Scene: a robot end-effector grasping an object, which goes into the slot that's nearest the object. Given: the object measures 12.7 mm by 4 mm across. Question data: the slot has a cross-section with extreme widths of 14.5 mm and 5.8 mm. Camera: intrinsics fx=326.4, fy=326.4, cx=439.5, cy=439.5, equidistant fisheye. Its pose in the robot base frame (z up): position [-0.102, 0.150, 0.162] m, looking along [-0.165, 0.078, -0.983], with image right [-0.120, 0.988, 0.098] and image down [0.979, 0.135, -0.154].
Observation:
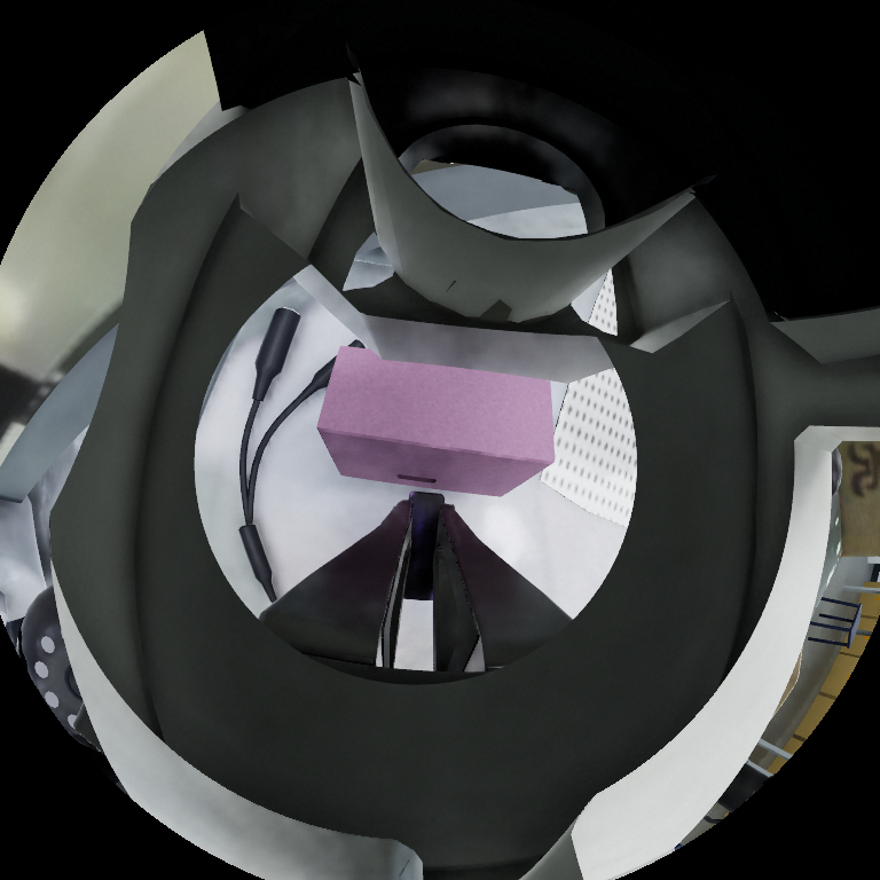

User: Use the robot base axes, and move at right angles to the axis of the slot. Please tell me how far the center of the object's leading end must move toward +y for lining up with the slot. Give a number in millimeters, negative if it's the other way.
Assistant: -4.3

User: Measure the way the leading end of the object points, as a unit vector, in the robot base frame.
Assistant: [-1.00, -0.03, -0.06]

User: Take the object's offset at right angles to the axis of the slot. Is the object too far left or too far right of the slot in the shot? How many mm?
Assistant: Right, 4.4 mm

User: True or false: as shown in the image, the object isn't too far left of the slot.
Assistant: True

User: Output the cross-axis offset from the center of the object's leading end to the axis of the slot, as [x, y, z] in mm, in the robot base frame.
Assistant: [0.5, -4.3, -2.1]

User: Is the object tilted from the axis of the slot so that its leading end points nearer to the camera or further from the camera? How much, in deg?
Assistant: nearer, 9°

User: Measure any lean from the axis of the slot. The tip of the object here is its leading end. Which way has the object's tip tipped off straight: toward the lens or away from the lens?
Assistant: Toward the lens, by 9°.
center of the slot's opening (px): (416, 478)
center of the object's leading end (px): (427, 492)
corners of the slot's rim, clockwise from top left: (396, 474), (437, 479), (434, 483), (396, 478)
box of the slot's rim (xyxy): [396, 474, 437, 483]
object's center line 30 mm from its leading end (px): (419, 575)
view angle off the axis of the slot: 75°
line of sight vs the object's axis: 86°
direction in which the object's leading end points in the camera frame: [0.09, -0.97, 0.22]
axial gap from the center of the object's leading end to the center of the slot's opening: 5.0 mm
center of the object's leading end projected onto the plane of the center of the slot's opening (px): (428, 478)
